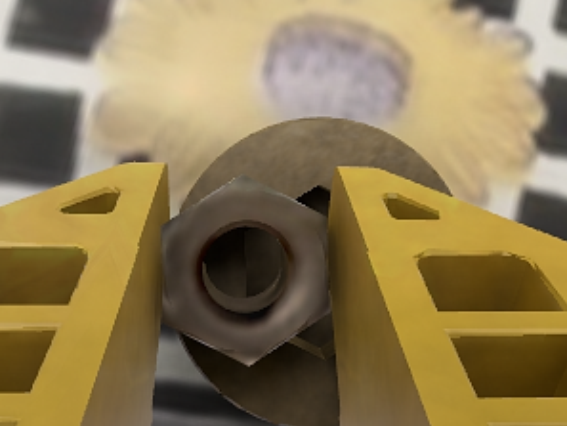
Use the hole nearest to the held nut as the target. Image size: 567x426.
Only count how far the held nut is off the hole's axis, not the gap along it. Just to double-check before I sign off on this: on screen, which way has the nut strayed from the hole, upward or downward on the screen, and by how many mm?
Upward, 2 mm
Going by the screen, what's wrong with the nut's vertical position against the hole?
It's high
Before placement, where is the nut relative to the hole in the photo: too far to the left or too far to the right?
It's too far to the left.
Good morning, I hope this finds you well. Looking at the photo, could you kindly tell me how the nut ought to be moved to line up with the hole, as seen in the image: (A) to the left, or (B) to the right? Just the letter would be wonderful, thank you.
B
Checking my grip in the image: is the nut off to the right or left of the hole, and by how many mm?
Left, 10 mm
